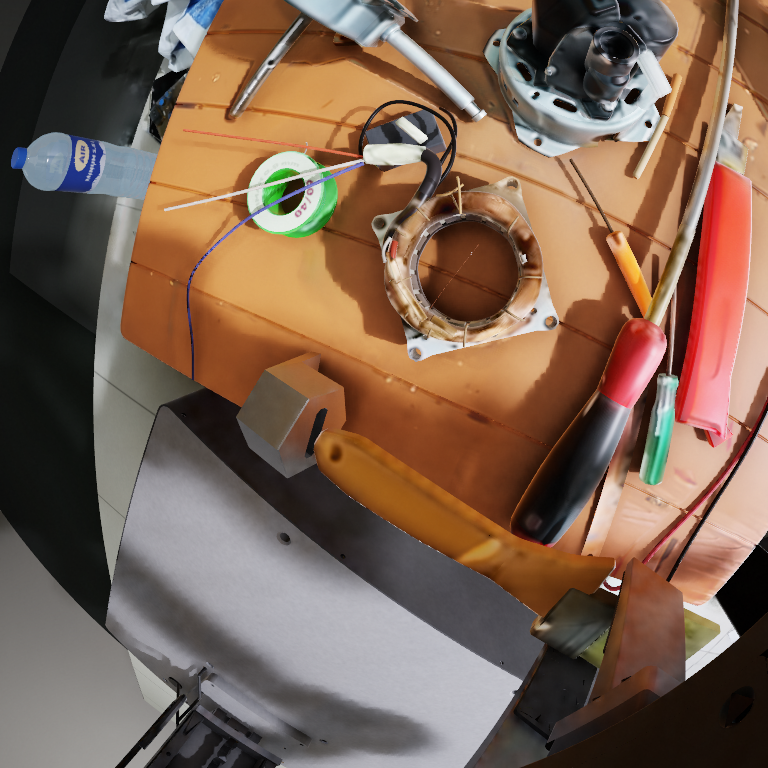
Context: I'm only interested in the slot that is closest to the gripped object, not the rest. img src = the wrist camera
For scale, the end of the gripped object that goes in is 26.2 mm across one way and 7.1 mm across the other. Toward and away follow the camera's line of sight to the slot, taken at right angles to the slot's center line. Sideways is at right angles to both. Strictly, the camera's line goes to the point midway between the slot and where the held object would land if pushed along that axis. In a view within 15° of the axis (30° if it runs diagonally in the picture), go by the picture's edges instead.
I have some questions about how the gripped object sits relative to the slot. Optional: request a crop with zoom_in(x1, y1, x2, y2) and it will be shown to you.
zoom_in(240, 310, 560, 630)
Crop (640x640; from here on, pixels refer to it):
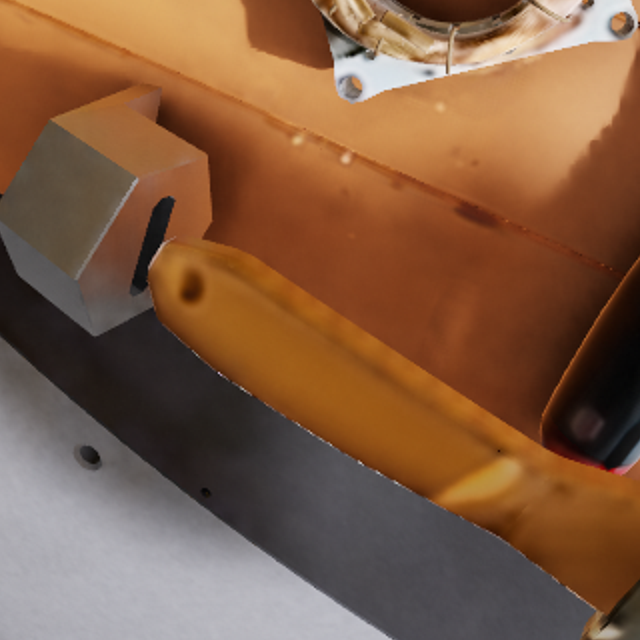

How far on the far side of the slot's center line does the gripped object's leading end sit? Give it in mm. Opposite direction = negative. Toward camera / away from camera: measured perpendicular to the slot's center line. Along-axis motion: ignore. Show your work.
Leading end at x=154, y=259, slot at x=151, y=247
Gap along the axis ≈ 8.7 mm
Pushed straight in, it lands at x=124, y=238
Its miss has a component of 27.7 px to the near side
Scale that way ≈ 2.12 px/mm
Offset = 27.7 / 2.12 = 13.1 mm
Answer: -13.1

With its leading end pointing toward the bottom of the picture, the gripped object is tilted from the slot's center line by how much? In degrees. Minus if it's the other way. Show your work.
Leading end at x=154, y=259
50 mm back along its center line: x=357, y=397
If it were straight, that would be at x=358, y=395
The difference has a component of 2.4 px toward the bottom of the picture
At about 5.37 px/mm, that's 2.4 / 5.37 = 0.4 mm
Its tail end leans asin(0.4 / 50) = 0° that way
Answer: 0

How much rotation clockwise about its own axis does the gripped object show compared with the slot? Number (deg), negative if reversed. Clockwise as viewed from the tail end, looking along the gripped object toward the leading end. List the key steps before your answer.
Across its leading end, its midline runs from x=148, y=280 to x=160, y=238
Matched to the slot, that would run from x=147, y=280 to x=161, y=237
So it's rolled about 1° counterclockwise
Answer: -1

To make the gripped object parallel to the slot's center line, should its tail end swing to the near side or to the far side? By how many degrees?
0°
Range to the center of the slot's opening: 17.9 cm
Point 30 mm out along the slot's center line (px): x=257, y=319
